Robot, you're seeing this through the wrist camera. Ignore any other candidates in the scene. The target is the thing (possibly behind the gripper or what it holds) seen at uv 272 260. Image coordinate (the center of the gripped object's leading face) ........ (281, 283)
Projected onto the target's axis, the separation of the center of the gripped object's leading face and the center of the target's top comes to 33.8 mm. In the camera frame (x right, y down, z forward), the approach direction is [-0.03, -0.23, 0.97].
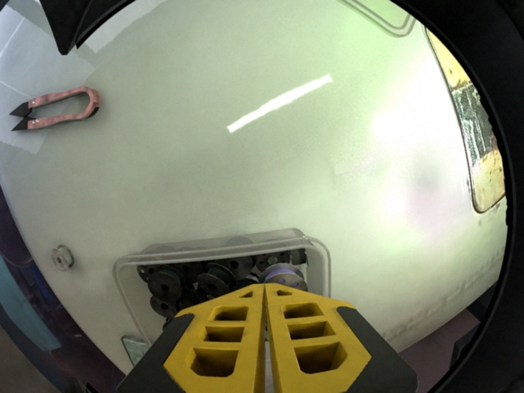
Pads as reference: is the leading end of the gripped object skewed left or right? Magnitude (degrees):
Can't tell exactly from this view: somewhere between 36 degrees left and 35 degrees right. I'd look again from closer, or from another side.
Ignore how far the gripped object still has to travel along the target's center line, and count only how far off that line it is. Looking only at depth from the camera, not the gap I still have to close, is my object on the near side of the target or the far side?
It's on the near side.
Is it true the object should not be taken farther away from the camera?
No
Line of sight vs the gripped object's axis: 34 degrees
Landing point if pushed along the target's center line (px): (275, 250)
